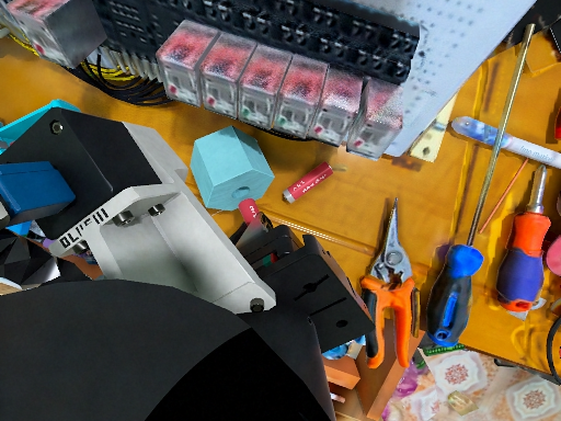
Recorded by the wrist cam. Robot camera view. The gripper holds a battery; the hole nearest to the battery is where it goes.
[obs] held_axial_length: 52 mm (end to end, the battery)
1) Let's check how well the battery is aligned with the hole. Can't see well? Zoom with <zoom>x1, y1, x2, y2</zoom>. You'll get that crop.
<zoom>180, 140, 290, 250</zoom>
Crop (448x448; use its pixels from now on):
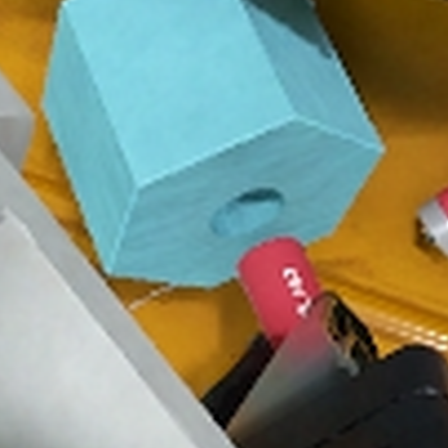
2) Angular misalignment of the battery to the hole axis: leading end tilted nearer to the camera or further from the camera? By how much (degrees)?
2 degrees nearer
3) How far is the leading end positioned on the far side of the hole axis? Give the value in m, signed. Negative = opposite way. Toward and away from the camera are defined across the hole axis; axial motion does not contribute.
0.009
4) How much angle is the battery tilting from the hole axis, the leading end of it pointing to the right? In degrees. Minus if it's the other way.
-1
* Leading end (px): (266, 252)
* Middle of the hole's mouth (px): (248, 212)
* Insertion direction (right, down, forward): [-0.42, -0.84, 0.33]
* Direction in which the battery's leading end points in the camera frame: [-0.43, -0.85, 0.31]
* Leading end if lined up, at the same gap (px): (257, 235)
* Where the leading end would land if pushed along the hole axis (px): (257, 231)
